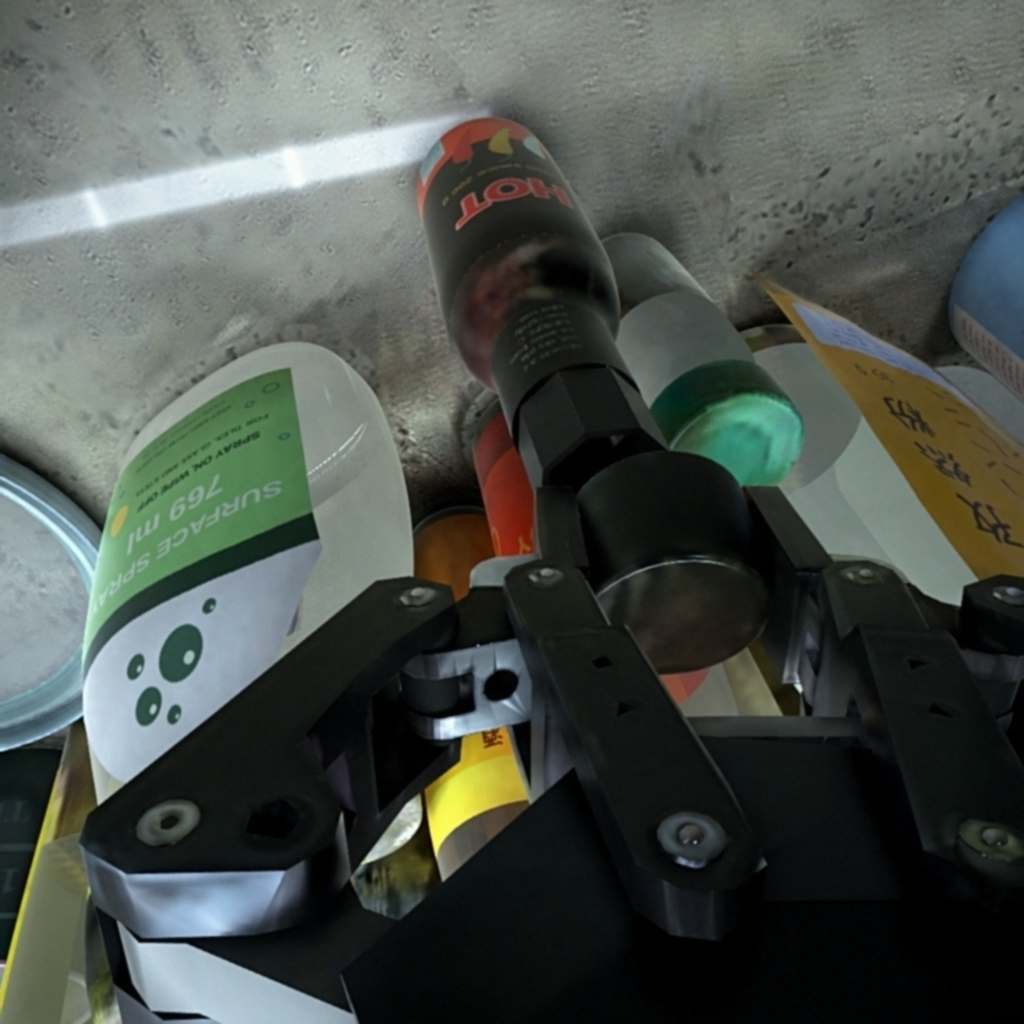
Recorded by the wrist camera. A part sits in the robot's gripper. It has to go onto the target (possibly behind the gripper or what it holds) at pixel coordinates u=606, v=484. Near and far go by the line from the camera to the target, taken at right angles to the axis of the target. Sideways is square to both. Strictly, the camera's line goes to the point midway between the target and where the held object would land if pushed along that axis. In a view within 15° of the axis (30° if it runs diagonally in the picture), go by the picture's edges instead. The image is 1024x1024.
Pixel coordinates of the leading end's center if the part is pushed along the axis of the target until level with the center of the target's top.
(638, 481)
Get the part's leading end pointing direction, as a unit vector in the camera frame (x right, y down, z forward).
[-0.03, -0.70, 0.72]
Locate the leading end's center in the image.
(655, 517)
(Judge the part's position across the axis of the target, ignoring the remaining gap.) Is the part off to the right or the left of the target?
It's off to the right.
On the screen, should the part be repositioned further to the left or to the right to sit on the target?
It should be repositioned further to the left.
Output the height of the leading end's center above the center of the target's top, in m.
0.0110
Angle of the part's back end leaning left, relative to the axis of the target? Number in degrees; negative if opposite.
10
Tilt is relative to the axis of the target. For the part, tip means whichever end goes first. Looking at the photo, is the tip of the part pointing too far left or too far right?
It's pointing too far right.
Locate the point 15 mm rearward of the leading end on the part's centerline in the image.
(667, 575)
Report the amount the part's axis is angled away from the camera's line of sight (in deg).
46
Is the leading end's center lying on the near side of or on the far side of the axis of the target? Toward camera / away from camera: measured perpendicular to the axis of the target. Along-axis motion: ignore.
Far side
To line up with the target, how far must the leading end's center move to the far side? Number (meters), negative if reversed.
-0.0030
